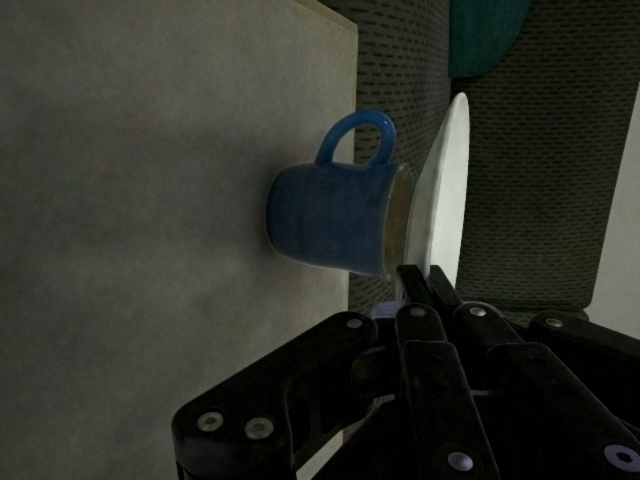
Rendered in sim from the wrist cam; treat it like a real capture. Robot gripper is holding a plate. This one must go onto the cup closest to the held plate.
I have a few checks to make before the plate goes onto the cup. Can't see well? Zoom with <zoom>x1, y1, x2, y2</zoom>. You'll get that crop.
<zoom>280, 70, 570, 360</zoom>
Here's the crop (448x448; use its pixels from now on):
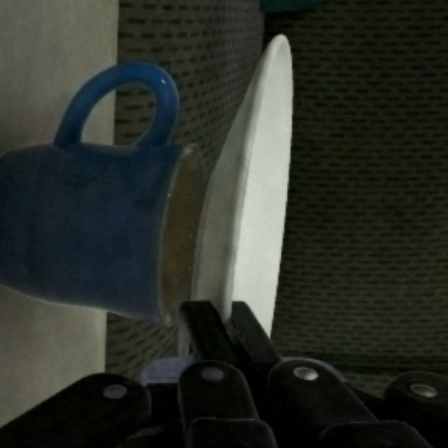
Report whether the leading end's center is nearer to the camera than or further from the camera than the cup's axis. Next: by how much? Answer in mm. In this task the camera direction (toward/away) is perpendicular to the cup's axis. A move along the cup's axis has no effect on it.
Hard to tell from this view: somewhere between 14.0 mm nearer and 3.0 mm nearer. A closer look or another angle would help.
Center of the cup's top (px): [185, 235]
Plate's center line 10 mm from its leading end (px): [244, 264]
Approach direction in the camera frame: [-0.92, -0.12, 0.37]
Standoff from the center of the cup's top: 11.3 mm
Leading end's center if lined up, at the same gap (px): [218, 239]
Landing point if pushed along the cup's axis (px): [179, 256]
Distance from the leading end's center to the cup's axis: 9.0 mm
